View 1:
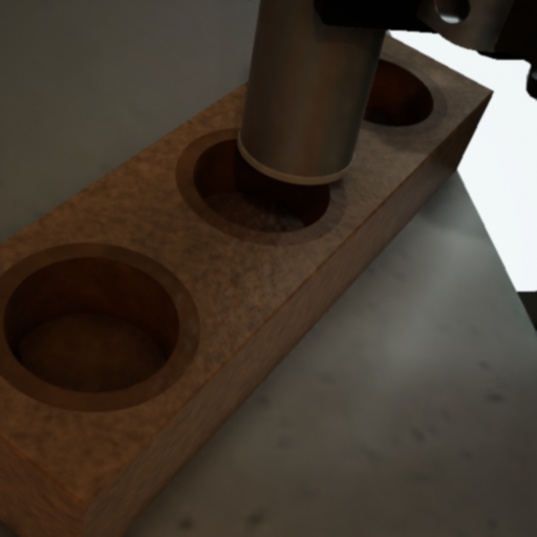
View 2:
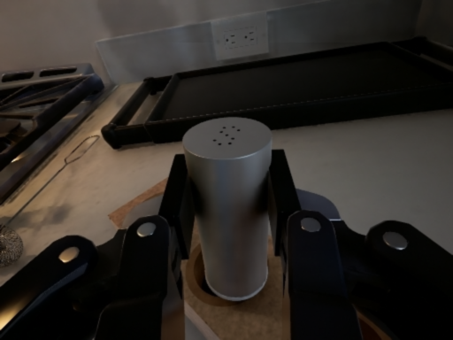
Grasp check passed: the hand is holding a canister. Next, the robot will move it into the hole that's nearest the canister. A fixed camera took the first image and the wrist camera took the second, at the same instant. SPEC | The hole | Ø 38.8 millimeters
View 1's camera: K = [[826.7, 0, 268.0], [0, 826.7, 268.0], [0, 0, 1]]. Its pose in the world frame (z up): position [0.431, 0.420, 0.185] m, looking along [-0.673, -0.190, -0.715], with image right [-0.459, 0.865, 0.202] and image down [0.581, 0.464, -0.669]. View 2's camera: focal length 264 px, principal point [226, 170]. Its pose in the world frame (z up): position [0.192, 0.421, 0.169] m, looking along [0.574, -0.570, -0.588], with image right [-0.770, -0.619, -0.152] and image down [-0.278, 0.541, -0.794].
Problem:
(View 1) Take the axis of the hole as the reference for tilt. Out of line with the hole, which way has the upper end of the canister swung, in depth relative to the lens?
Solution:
Away from the lens
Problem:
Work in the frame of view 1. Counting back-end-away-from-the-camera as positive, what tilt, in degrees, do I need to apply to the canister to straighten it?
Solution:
-4 degrees
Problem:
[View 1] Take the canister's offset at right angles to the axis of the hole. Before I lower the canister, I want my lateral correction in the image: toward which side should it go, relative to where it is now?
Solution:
The left.
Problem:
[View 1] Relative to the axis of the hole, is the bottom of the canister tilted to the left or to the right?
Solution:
Right
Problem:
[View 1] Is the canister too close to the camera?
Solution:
No.
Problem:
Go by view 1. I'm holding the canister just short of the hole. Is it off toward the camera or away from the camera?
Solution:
It's off away from the camera.
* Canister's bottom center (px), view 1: [295, 149]
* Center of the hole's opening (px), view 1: [262, 182]
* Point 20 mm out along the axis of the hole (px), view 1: [277, 125]
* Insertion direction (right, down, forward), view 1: [-0.20, 0.67, 0.72]
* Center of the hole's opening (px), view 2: [226, 264]
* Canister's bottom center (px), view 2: [236, 270]
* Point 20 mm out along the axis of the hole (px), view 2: [220, 242]
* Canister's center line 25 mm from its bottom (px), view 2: [234, 238]
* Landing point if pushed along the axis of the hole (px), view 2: [238, 278]
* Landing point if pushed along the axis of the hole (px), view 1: [289, 169]
